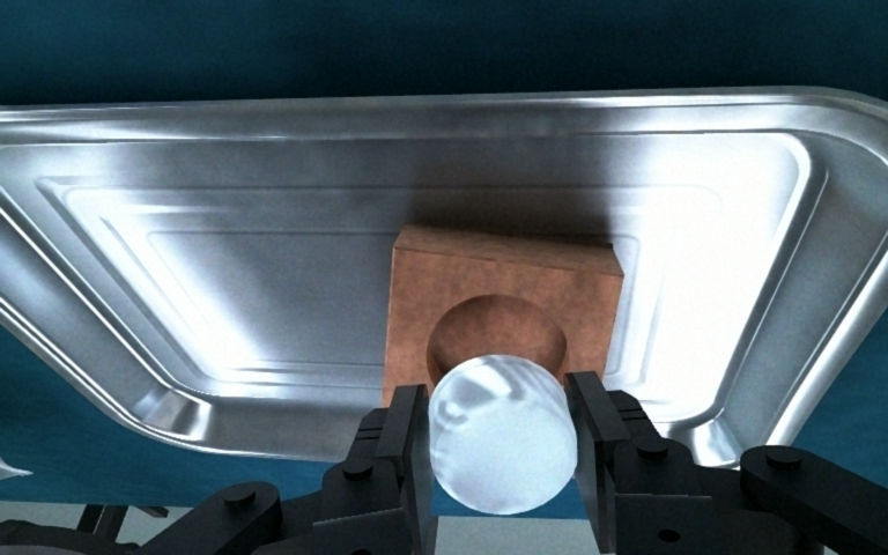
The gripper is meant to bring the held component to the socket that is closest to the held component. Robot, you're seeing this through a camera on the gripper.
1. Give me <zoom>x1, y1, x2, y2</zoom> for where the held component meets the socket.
<zoom>290, 210, 630, 550</zoom>
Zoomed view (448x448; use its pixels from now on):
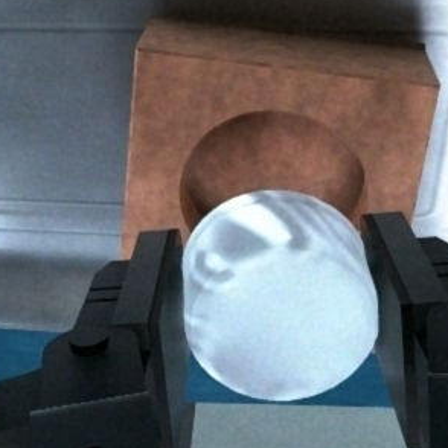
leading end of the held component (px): (273, 268)
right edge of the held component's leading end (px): (366, 269)
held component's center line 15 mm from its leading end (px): (278, 321)
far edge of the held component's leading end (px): (270, 343)
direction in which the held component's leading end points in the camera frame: [0.02, -0.38, 0.92]

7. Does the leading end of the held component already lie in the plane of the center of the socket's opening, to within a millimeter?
no
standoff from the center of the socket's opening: 19.9 mm
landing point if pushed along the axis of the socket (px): (275, 212)

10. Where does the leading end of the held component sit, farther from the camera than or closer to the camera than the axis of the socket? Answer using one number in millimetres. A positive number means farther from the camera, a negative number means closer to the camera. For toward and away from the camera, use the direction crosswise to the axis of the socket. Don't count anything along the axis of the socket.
3.4

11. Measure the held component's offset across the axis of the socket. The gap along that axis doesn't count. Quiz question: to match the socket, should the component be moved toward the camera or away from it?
Toward it

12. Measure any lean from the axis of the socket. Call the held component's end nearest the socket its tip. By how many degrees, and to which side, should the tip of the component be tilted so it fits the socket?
4° to the right

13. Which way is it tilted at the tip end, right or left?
left

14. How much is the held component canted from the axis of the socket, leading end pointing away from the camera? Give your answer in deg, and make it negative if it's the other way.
-2

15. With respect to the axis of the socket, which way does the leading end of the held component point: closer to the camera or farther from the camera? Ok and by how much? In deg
closer, 2 degrees
